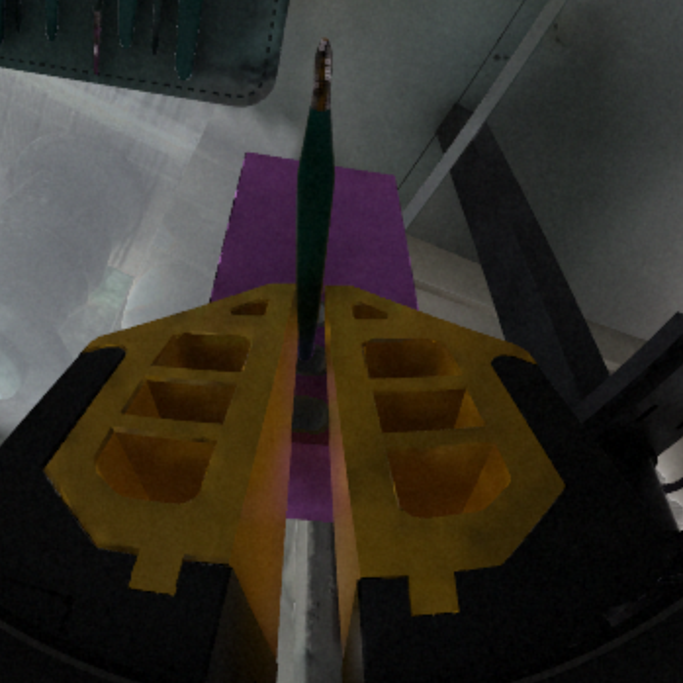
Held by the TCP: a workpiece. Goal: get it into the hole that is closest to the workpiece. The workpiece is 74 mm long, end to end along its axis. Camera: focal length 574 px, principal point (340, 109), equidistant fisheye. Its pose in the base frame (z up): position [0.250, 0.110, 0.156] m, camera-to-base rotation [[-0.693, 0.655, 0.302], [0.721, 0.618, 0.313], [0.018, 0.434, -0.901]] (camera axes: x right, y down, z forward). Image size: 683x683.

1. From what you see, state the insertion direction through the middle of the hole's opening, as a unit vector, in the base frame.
[0.84, 0.54, 0.00]
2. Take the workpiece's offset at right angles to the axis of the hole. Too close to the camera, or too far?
Too close.
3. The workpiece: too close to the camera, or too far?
Too close
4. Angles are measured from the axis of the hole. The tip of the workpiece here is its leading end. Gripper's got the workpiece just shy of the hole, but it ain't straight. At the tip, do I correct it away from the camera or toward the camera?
Toward
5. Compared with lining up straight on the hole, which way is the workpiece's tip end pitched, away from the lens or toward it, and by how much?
Away from the lens, 14°
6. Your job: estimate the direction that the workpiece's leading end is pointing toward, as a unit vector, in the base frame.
[0.75, 0.62, -0.23]
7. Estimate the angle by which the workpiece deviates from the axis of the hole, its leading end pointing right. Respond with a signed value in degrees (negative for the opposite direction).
4
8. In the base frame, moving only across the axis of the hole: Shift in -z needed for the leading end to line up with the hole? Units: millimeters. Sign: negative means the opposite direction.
2
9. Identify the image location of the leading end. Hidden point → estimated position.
(305, 358)
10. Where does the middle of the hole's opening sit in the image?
(304, 358)
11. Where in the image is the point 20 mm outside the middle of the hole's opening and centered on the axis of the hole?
(321, 291)
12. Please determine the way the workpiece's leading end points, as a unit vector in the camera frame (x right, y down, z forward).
[-0.08, 0.78, 0.63]
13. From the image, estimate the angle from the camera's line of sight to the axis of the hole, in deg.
40
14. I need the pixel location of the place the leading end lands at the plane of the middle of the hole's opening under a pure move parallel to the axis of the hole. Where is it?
(303, 365)
